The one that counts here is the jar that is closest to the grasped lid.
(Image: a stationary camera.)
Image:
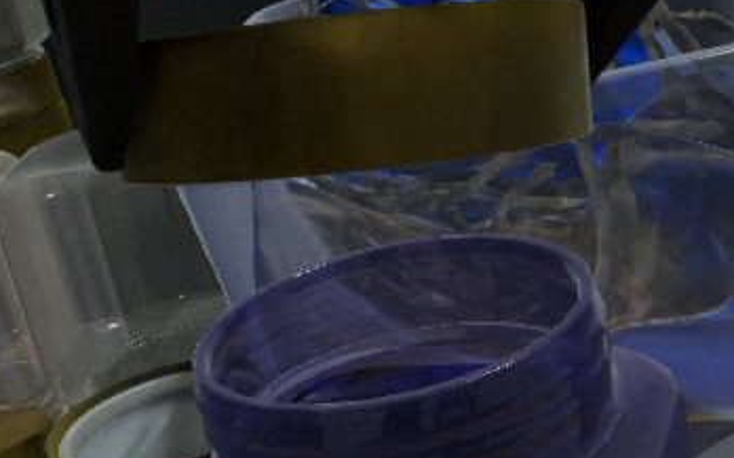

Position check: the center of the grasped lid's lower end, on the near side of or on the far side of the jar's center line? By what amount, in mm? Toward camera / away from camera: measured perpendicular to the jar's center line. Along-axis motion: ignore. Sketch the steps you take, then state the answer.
Lower end at (352, 154), jar at (386, 309)
Gap along the axis ≈ 20.8 mm
Pushed straight on, it lands at (388, 308)
Its miss has a component of 1.3 px to the far side
Scale that way ≈ 2.93 px/mm
Offset = 1.3 / 2.93 = 0.4 mm
=> far side, 0.4 mm

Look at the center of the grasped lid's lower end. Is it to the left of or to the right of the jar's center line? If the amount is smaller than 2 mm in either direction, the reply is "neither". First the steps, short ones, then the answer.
Lower end at (352, 154), jar at (386, 309)
Gap along the axis ≈ 20.8 mm
Pushed straight on, it lands at (388, 308)
Its miss has a component of 2.4 px right
Scale that way ≈ 7.83 px/mm
Offset = 2.4 / 7.83 = 0.3 mm
=> neither

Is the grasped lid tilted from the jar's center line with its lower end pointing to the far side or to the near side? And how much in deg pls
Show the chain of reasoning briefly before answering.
If it were straight, the grasped lid would be seen about 76° from end-on
It's seen about 87° from end-on
Its rear end leans 87 - 76 = 11° to the far side, so its lower end points to the near side
=> near side, 11°

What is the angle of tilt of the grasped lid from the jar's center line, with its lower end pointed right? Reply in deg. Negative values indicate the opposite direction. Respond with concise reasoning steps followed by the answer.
Lower end at (352, 154)
10 mm back along its center line: (344, 72)
If it were straight, that would be at (333, 76)
The difference has a component of 11.2 px right
At about 8.31 px/mm, that's 11.2 / 8.31 = 1.3 mm
Its rear end leans asin(1.3 / 10) = 7° that way, so its lower end points left
=> -7

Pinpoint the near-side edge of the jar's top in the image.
(407, 399)

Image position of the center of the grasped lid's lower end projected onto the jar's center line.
(350, 156)

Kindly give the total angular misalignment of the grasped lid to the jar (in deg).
13°
